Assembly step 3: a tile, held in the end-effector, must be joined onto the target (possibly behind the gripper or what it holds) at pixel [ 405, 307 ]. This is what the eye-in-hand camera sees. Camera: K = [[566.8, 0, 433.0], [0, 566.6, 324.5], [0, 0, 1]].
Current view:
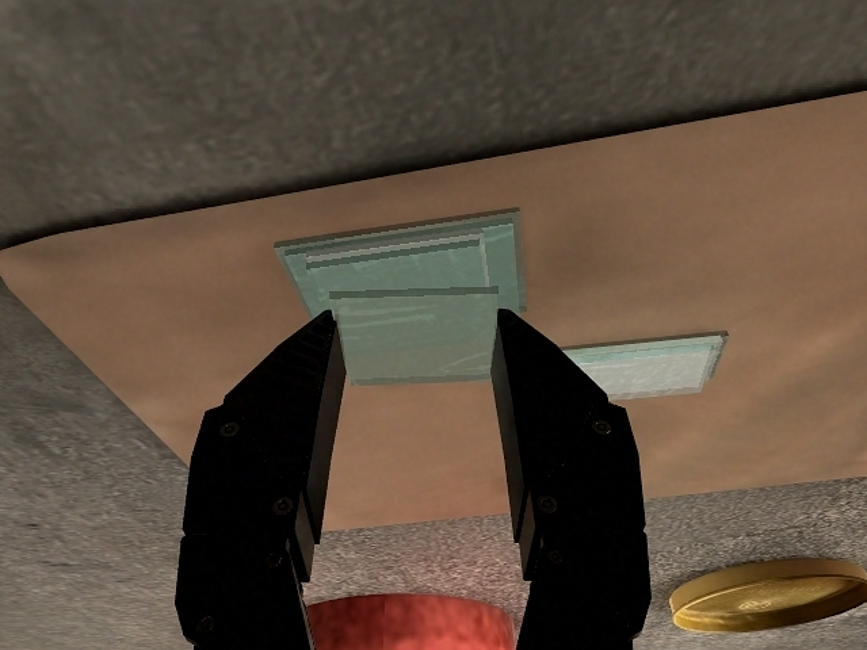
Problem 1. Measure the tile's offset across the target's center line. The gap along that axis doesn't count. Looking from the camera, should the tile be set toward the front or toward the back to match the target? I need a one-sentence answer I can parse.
It should be set toward the front.
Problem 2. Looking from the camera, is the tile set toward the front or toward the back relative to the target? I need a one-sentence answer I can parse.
It is set toward the back.
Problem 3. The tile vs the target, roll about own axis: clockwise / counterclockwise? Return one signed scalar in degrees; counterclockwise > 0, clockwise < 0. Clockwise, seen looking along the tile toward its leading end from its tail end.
-7
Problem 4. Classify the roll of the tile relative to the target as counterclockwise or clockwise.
clockwise
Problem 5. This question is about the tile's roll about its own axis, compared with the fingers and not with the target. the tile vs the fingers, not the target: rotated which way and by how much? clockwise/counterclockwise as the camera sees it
counterclockwise, 2°
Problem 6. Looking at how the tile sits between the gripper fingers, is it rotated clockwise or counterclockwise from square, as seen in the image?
Counterclockwise
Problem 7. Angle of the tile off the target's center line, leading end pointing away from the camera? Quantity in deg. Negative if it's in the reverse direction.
0
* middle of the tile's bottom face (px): (417, 336)
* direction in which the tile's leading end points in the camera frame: [-0.01, -0.75, 0.66]
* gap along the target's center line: 8.2 mm
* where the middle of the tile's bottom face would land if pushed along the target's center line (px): (417, 318)
